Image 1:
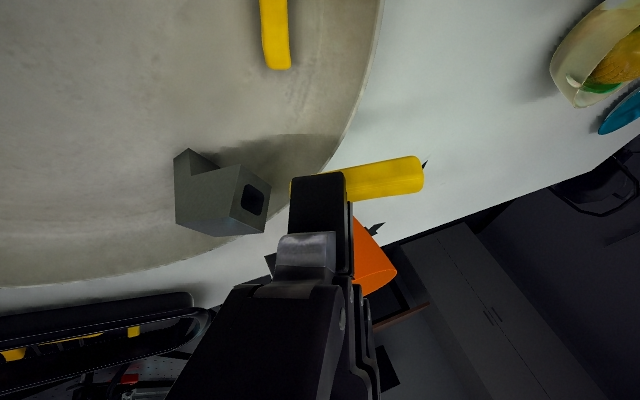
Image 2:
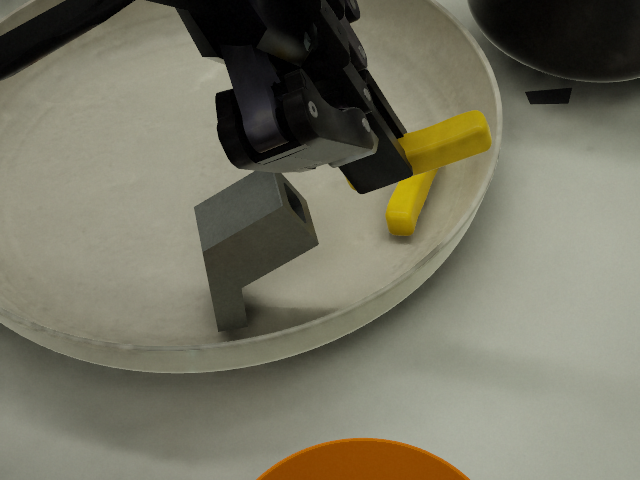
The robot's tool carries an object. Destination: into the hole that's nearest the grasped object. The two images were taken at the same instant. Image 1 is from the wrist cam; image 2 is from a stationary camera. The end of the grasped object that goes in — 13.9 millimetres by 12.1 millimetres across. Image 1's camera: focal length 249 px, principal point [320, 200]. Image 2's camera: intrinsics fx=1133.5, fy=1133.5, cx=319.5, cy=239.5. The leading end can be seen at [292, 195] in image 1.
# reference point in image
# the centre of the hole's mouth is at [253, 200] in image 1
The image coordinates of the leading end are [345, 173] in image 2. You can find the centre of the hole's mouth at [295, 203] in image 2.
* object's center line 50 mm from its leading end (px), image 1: [411, 174]
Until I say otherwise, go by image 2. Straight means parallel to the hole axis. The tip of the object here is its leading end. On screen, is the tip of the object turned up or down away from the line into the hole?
up
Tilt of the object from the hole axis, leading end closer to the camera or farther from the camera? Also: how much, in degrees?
farther, 3°
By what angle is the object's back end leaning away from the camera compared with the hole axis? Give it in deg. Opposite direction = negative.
-3
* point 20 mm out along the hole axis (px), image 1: [288, 194]
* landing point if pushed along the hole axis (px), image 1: [253, 201]
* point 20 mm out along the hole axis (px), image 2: [341, 176]
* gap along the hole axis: 22 mm
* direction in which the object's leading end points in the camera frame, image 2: [-0.92, 0.28, 0.28]
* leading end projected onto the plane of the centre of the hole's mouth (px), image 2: [294, 203]
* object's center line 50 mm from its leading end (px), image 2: [477, 131]
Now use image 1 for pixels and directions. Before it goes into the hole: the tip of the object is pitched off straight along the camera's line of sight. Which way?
Toward the lens
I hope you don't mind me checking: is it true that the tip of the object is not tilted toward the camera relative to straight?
No
